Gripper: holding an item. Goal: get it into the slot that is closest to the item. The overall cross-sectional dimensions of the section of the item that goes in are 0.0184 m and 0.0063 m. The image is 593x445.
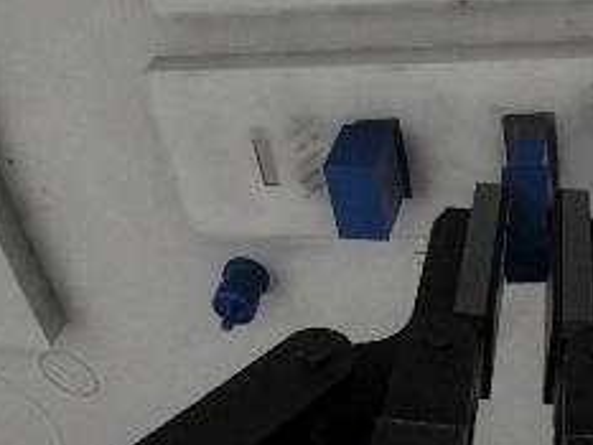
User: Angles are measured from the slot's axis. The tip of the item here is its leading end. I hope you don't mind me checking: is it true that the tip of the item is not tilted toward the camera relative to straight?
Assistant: No
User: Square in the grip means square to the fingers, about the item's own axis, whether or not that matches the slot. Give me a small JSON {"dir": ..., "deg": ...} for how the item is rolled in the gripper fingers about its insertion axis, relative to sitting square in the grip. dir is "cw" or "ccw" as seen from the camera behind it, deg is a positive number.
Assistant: {"dir": "ccw", "deg": 9}
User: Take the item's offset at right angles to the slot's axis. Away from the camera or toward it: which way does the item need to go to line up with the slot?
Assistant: away
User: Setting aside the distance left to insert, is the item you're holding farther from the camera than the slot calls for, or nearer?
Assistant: Nearer
